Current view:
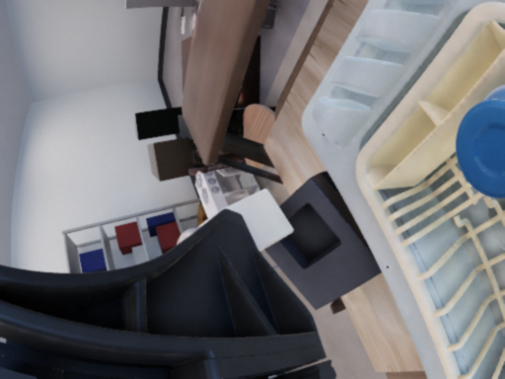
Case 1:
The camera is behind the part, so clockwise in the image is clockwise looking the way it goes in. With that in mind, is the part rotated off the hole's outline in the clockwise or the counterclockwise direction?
It's rotated off in the clockwise direction.

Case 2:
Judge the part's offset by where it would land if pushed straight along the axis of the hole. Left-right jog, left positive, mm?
-28 mm

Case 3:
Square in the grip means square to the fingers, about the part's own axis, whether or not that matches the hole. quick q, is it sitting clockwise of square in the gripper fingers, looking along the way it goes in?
yes

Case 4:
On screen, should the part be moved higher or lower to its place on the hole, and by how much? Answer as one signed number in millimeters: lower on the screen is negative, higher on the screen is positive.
-15 mm
